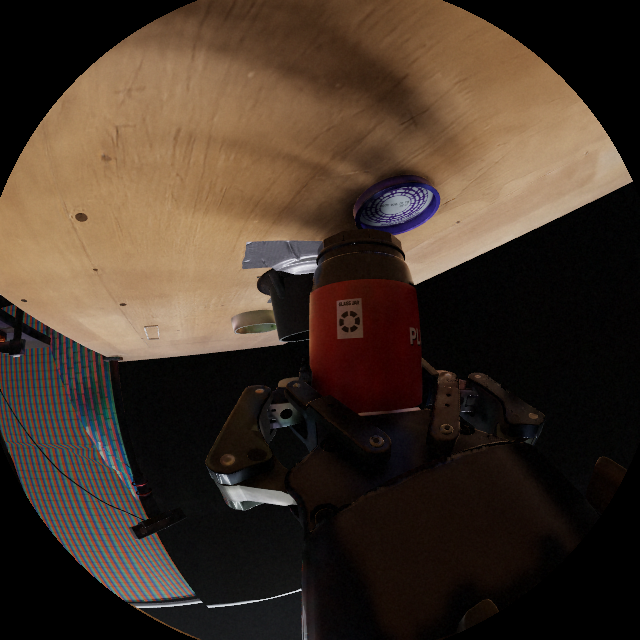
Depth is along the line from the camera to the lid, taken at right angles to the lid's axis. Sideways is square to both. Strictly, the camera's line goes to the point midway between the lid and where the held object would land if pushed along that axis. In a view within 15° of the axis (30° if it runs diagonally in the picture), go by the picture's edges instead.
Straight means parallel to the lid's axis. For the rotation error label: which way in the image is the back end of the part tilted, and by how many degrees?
Left, 10°
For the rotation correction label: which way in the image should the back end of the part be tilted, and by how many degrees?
Right, 10°
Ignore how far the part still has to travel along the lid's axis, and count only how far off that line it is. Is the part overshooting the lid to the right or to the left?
left
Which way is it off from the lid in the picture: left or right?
Left
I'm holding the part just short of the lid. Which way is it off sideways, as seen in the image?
Left.
